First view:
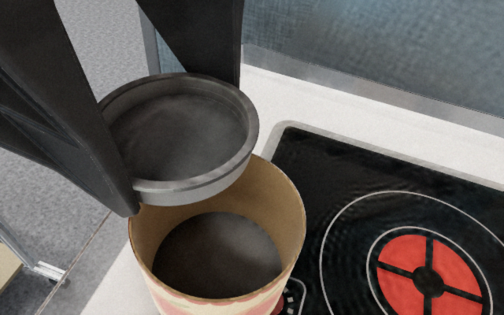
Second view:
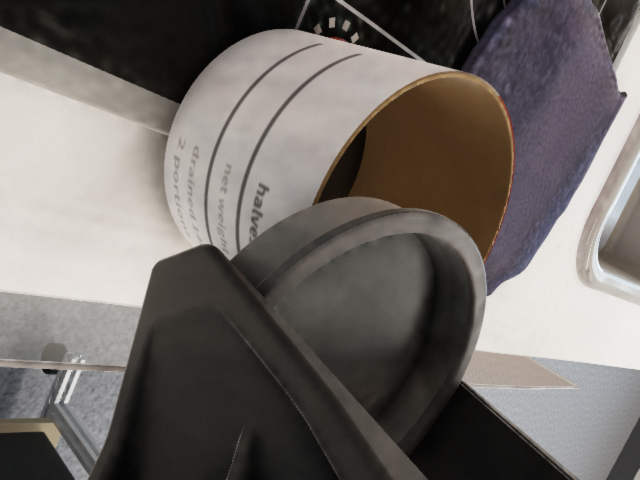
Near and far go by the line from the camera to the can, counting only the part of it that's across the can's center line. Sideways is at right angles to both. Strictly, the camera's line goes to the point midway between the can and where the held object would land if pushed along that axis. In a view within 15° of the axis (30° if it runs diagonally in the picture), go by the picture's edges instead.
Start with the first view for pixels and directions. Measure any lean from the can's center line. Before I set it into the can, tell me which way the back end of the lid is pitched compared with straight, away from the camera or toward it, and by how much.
Away from the camera by 3°

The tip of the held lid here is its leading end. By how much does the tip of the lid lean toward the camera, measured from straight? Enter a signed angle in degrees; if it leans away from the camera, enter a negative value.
3°

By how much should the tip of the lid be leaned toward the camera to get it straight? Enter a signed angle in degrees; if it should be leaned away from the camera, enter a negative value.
-3°

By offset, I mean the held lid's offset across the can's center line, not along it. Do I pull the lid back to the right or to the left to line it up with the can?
right

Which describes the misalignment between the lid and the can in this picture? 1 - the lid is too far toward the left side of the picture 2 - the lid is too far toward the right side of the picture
1

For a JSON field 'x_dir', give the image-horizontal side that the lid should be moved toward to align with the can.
right

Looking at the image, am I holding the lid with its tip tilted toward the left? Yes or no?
No

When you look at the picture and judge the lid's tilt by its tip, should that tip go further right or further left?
The tip should go further left.

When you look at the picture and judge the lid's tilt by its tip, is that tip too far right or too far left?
The tip is too far right.

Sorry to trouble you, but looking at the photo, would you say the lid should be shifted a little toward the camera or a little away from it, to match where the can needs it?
toward

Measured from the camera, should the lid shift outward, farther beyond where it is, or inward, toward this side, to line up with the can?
Inward

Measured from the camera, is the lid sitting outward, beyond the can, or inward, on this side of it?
Outward
